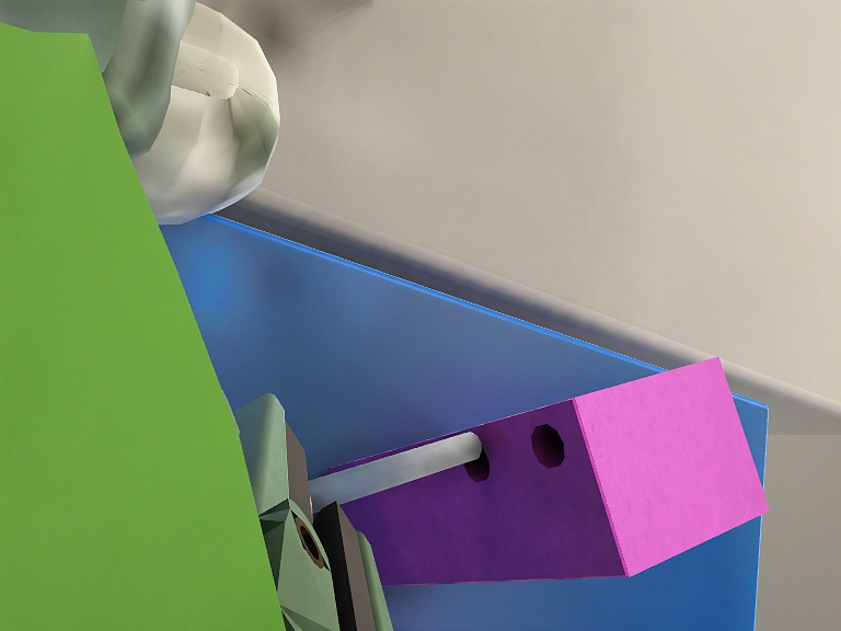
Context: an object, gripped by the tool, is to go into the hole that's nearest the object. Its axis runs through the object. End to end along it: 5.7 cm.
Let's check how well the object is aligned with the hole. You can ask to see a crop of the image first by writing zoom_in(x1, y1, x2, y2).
zoom_in(330, 360, 530, 560)
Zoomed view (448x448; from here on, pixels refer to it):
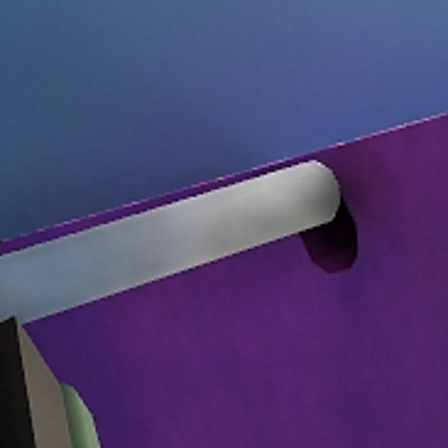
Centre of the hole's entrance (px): (327, 229)
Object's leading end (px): (324, 189)
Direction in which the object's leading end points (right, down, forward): [0.82, -0.16, 0.56]
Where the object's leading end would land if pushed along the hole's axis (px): (335, 186)
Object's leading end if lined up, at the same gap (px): (317, 233)
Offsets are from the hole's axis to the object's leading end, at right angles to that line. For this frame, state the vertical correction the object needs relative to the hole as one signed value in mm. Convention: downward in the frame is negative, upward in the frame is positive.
-4 mm
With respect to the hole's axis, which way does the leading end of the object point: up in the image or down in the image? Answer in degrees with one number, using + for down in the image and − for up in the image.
-0.5
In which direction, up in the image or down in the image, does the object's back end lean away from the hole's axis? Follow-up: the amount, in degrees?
0.5 deg down
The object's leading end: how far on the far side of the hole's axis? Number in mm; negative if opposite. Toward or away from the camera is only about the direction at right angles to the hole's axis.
-3
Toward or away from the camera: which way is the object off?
Toward the camera
